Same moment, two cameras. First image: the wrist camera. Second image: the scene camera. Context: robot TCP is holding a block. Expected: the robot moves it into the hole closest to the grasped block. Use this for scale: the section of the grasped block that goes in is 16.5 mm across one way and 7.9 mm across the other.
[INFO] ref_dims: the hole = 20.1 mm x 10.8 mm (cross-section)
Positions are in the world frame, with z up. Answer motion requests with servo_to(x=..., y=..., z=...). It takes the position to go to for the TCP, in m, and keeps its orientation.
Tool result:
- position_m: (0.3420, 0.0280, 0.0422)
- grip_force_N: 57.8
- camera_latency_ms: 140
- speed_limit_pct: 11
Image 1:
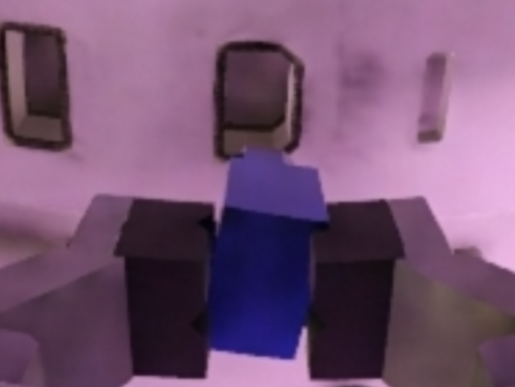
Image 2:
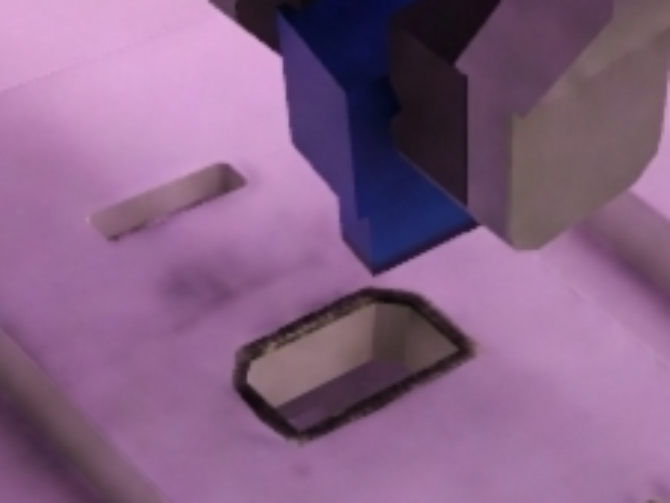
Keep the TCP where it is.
servo_to(x=0.3420, y=0.0280, z=0.0422)
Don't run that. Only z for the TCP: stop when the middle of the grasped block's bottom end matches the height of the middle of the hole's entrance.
servo_to(x=0.3420, y=0.0280, z=0.0290)
